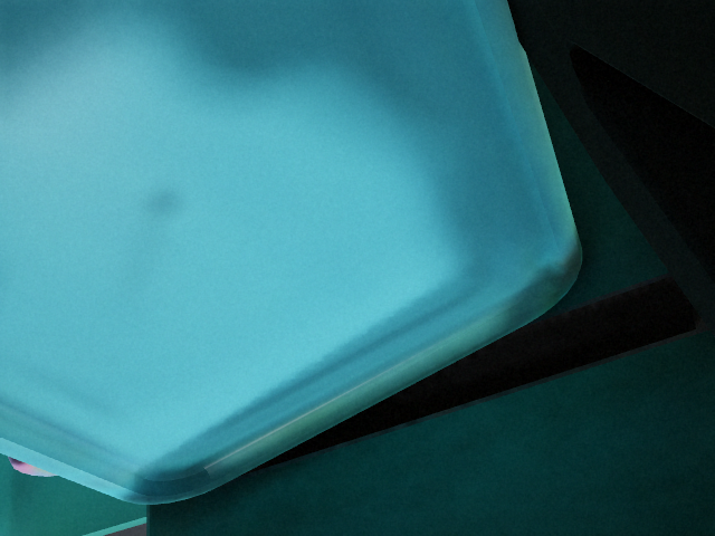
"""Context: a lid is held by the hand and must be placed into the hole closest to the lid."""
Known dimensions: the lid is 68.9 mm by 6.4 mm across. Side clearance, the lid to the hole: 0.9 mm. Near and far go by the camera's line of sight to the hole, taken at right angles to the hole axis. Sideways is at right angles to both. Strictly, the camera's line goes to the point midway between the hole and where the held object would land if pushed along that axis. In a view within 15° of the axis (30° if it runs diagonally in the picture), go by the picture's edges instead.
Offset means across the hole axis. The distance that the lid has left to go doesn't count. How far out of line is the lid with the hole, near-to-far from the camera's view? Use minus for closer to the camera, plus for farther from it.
+6.3 mm

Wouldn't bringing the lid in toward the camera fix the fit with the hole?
Yes

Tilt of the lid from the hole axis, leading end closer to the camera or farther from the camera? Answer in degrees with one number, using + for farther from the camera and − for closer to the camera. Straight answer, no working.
+4.2

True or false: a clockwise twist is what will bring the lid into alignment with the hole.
True

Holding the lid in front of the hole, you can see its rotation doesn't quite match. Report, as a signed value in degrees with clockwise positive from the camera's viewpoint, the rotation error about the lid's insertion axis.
-11.5 degrees
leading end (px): [365, 390]
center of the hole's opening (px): [437, 383]
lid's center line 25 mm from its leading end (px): [290, 318]
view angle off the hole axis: 29.6 deg
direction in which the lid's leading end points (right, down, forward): [0.35, 0.45, 0.82]
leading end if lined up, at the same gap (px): [432, 378]
